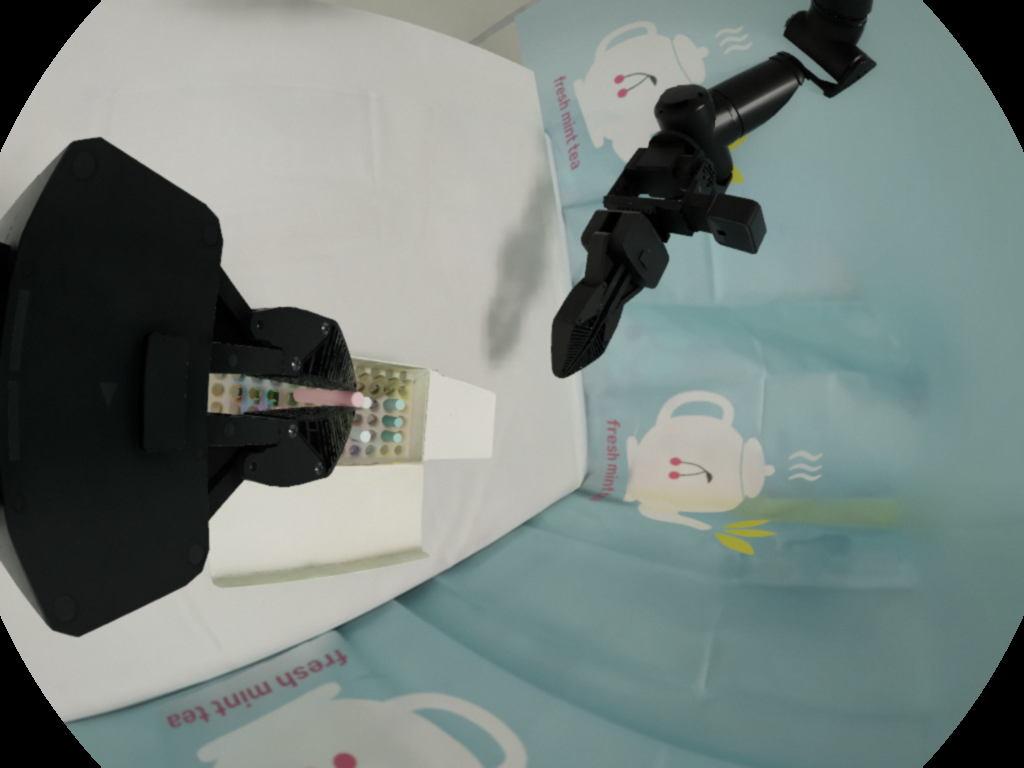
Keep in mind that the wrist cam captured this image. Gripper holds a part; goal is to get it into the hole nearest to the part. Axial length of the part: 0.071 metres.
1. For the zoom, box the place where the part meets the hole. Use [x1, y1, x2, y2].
[250, 330, 350, 430]
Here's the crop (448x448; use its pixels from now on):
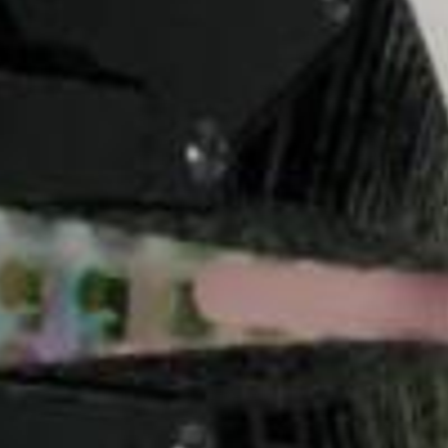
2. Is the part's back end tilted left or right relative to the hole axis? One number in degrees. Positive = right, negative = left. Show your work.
Leading end at (219, 293)
50 mm back along its center line: (392, 305)
If it were straight, that would be at (332, 304)
The difference has a component of 61.1 px right
At about 7.62 px/mm, that's 61.1 / 7.62 = 8.0 mm
Its back end leans asin(8.0 / 50) = 9° that way, so its leading end points left
So: 9
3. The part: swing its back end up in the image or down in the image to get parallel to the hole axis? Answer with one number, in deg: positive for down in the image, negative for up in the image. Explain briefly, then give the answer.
Leading end at (219, 293)
50 mm back along its center line: (392, 305)
If it were straight, that would be at (332, 304)
The difference has a component of 2.3 px down in the image
At about 8.44 px/mm, that's 2.3 / 8.44 = 0.3 mm
Its back end leans asin(0.3 / 50) = 0° that way
So: 0
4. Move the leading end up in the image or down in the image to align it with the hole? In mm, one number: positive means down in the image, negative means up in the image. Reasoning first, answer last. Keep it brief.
Leading end at (219, 293), hole at (184, 301)
Gap along the axis ≈ 29.7 mm
Pushed straight in, it lands at (170, 288)
Its miss has a component of 13.2 px up in the image
Scale that way ≈ 6.36 px/mm
Offset = 13.2 / 6.36 = 2.1 mm
So: 2.1
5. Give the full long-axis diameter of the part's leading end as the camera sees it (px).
60 px
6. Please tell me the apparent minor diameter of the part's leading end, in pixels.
52 px
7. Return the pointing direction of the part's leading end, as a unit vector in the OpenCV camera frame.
[-0.84, -0.01, 0.55]
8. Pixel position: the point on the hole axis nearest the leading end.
(235, 307)
